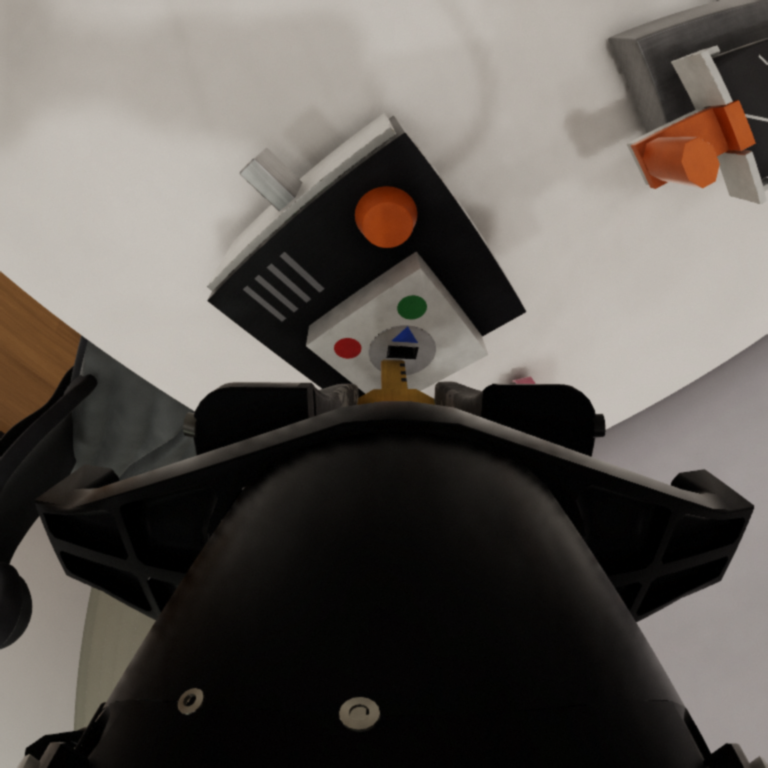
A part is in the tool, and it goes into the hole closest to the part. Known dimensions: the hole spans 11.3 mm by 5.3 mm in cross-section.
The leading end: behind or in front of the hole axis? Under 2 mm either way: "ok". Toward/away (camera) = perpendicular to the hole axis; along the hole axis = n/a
ok

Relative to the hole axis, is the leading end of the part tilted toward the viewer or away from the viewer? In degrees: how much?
13° away

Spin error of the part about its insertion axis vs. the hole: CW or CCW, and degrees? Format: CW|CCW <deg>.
CCW 6

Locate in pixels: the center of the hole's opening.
(402, 352)

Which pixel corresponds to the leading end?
(392, 361)

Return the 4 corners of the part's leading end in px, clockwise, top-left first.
(381, 358), (403, 358), (402, 364), (381, 364)

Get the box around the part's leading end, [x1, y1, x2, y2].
[381, 358, 403, 364]

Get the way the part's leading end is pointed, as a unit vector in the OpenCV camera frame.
[-0.02, -0.56, 0.83]

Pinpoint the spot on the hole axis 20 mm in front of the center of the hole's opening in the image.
(406, 385)

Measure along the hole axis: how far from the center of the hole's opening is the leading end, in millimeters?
5.7 mm

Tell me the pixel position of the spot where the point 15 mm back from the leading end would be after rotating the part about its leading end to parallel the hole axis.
(394, 387)

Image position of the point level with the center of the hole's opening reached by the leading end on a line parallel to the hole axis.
(391, 352)

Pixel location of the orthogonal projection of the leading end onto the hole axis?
(403, 361)
